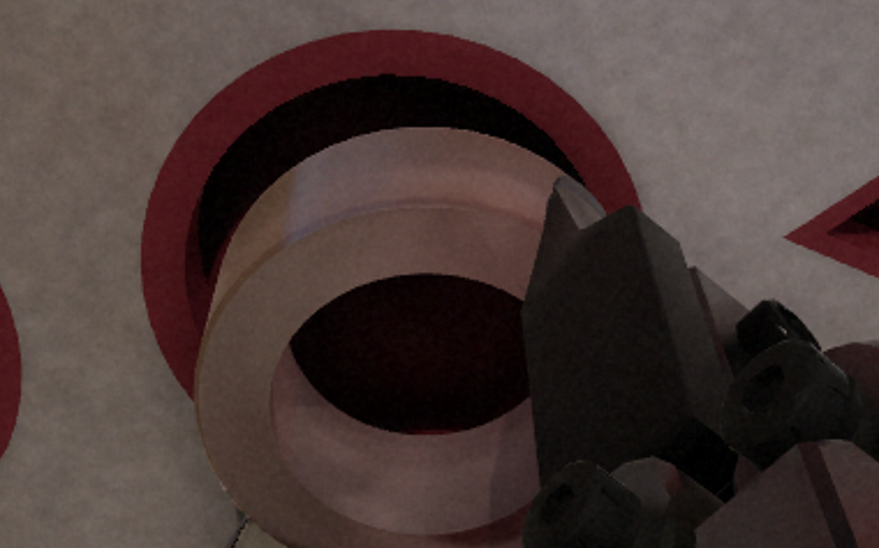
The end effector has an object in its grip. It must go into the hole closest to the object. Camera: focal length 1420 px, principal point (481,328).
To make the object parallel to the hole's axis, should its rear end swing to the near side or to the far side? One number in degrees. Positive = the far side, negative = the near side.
-4
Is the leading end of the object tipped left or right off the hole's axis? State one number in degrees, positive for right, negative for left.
0
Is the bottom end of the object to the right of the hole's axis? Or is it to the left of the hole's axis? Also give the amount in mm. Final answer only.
right, 3.1 mm
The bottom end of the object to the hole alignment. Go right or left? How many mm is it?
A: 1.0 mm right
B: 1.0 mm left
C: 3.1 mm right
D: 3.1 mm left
D
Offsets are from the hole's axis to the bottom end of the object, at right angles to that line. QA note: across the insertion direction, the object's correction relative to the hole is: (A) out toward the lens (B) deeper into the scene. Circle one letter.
A
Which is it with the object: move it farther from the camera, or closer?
Move it closer to the camera, 1.7 mm.
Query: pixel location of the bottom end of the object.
(426,319)
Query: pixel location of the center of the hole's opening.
(396,280)
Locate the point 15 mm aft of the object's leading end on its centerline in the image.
(426,401)
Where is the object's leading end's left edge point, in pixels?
(216,315)
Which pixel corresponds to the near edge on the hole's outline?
(399,74)
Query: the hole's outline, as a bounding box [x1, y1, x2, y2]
[184, 75, 604, 460]
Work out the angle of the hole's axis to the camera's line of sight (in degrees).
24 degrees
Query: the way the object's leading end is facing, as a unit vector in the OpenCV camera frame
[-0.04, -0.51, 0.86]
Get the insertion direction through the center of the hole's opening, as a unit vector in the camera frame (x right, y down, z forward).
[-0.04, -0.44, 0.90]
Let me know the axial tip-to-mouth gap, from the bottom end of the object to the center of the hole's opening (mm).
5.8 mm
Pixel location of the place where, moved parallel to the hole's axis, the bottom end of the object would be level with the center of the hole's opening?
(426,295)
